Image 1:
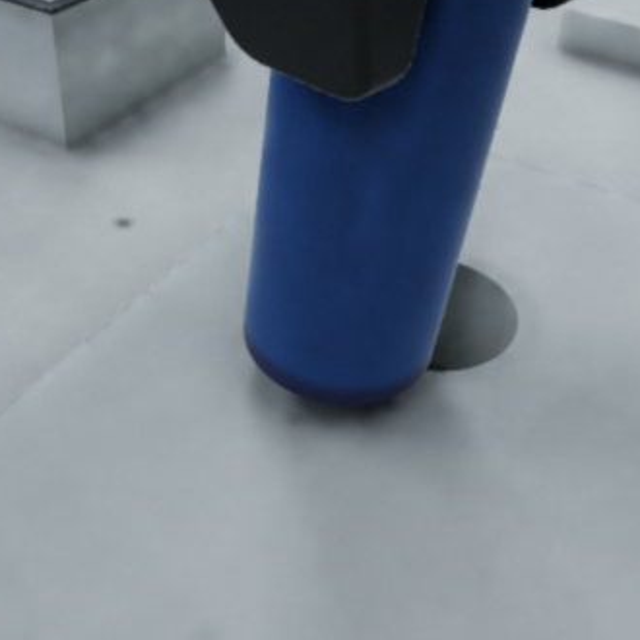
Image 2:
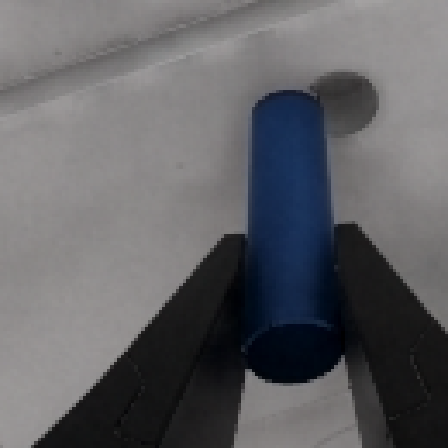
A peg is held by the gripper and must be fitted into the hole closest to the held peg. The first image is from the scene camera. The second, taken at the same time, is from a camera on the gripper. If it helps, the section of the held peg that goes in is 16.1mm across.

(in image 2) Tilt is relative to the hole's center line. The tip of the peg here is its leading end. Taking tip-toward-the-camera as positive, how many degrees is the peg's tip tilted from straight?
7 degrees
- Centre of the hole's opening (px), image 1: (428, 308)
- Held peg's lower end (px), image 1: (338, 336)
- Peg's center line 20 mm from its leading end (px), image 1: (377, 141)
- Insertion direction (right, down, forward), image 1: [-0.10, 0.81, 0.57]
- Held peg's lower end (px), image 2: (287, 116)
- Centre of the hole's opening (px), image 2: (340, 104)
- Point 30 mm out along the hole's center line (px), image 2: (354, 208)
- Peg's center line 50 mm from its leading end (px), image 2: (294, 355)
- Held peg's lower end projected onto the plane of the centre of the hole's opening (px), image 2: (287, 107)
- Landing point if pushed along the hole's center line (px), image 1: (336, 363)
